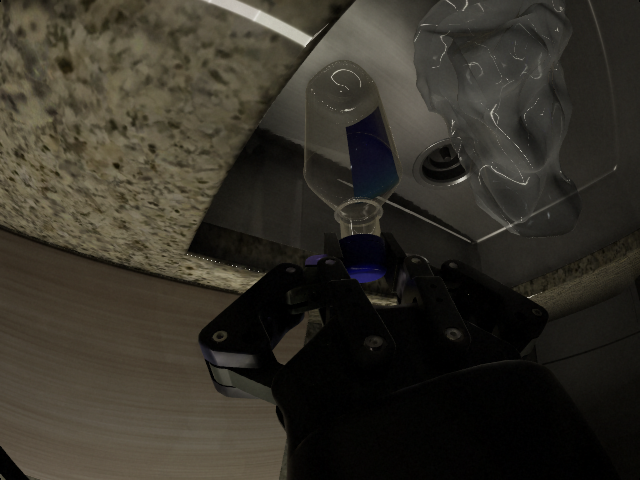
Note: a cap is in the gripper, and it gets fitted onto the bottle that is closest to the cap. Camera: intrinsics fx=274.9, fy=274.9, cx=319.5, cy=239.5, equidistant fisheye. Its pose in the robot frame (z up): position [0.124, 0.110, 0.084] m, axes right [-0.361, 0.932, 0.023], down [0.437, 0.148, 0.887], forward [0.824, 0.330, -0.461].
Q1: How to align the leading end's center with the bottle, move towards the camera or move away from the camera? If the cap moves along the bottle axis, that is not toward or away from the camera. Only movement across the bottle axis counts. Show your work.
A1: Leading end at (359, 245), bottle at (361, 242)
Gap along the axis ≈ 4.3 mm
Pushed straight on, it lands at (358, 238)
Its miss has a component of 4.0 px towards the camera
Scale that way ≈ 0.74 px/mm
Offset = 4.0 / 0.74 = 5.4 mm
So: away
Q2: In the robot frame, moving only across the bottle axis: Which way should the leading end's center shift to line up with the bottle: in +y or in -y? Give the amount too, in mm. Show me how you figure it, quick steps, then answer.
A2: Move right ≈ 1.5 mm, along [-0.52, 0.85, 0.00]
Move away from the camera ≈ 5.4 mm, along [0.85, 0.52, 0.00]
y: 1.5 × 0.85 + 5.4 × 0.52 = 4.1 mm
So: +y, 4.1 mm
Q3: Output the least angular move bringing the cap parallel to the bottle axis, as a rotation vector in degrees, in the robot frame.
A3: [0, -1, 0]
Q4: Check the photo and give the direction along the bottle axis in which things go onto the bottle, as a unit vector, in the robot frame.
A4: [0.00, 0.00, -1.00]
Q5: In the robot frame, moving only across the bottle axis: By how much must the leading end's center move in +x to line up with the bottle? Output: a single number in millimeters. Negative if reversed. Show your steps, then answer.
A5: Move right ≈ 1.5 mm, along [-0.52, 0.85, 0.00]
Move away from the camera ≈ 5.4 mm, along [0.85, 0.52, 0.00]
x: 1.5 × -0.52 + 5.4 × 0.85 = 3.8 mm
So: +3.8
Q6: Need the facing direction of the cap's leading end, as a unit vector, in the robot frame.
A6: [-0.01, -0.01, -1.00]
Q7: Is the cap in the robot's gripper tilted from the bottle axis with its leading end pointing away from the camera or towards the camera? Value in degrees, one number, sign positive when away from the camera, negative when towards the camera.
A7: -1
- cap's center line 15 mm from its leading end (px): (361, 268)
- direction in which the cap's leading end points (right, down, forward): [-0.03, -0.89, 0.45]
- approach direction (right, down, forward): [-0.02, -0.89, 0.46]
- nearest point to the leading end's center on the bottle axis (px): (362, 248)
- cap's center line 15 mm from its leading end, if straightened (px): (361, 268)
